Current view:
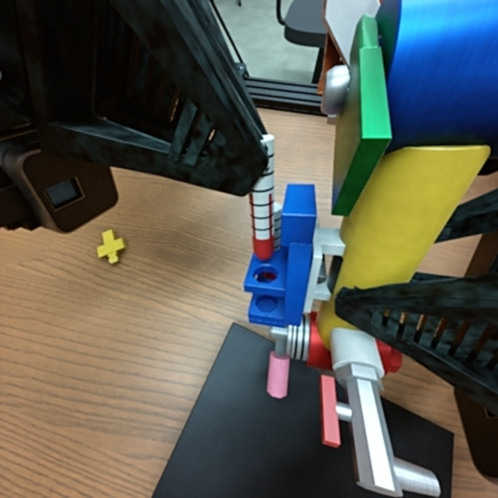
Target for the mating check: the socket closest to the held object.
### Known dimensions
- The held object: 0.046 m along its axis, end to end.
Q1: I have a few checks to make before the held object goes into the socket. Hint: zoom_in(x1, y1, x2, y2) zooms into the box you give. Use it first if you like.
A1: zoom_in(180, 200, 330, 350)
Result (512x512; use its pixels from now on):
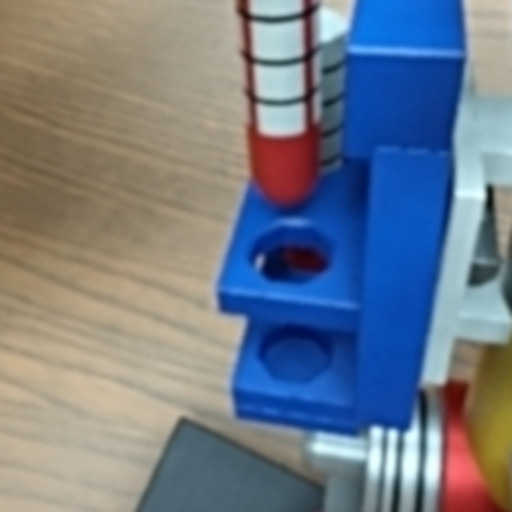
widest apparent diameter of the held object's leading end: 60 px
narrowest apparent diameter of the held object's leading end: 39 px

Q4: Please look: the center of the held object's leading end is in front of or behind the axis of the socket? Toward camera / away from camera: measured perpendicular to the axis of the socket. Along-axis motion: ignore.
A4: behind

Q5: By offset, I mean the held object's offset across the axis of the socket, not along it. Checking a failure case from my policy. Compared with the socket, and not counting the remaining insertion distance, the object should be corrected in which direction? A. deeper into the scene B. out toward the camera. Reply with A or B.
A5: B
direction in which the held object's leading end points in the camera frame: [0.08, 0.77, 0.63]
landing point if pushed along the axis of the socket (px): (286, 208)
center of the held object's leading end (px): (285, 188)

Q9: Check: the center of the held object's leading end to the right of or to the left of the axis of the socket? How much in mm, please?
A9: left, 0.5 mm
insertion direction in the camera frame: [0.07, 0.77, 0.63]
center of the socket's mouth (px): (291, 250)
